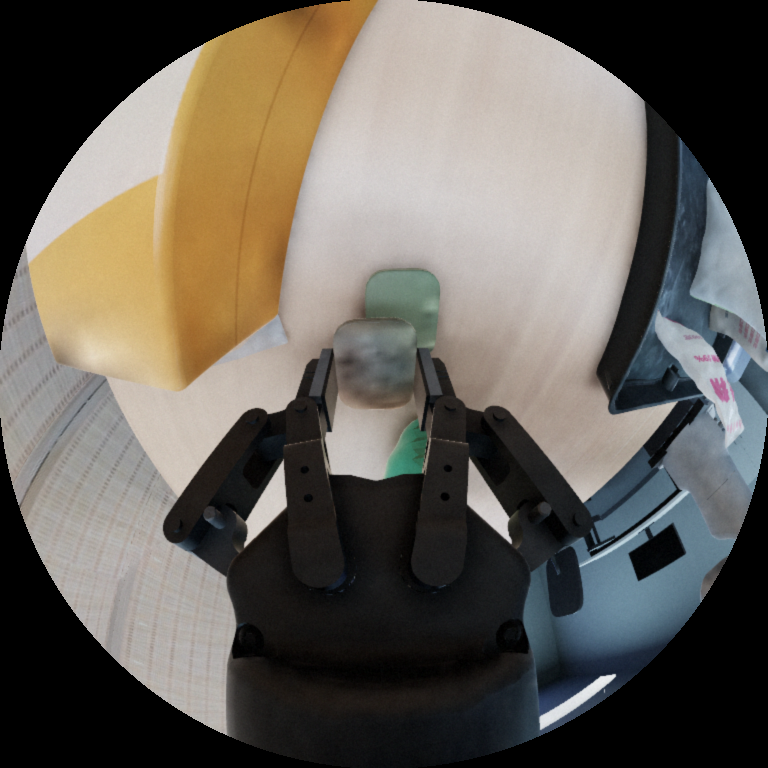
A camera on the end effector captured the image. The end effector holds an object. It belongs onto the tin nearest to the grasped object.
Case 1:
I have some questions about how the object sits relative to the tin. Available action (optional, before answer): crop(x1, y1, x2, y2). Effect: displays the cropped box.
crop(280, 230, 520, 470)
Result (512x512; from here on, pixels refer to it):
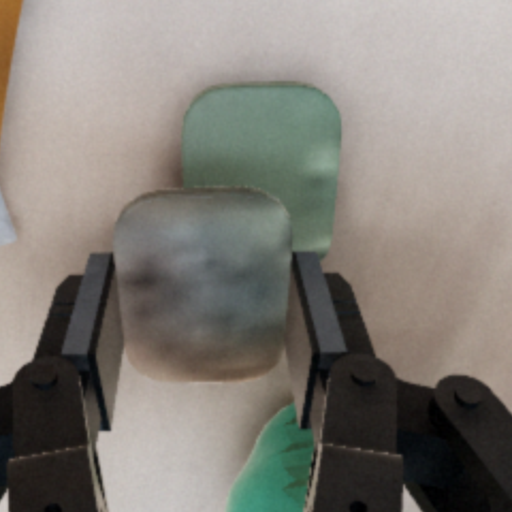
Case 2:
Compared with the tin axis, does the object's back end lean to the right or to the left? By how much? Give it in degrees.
Left, 1°
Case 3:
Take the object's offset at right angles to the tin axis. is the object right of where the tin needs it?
no
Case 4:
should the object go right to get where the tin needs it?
yes
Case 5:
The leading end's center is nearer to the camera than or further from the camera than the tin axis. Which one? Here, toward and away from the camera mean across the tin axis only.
Further
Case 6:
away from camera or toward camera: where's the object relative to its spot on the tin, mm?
away from camera, 14.4 mm
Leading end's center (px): (202, 290)
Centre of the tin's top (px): (262, 188)
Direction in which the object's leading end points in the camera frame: [-0.03, -0.61, 0.79]
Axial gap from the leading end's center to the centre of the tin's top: 20.6 mm
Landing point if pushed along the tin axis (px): (201, 246)
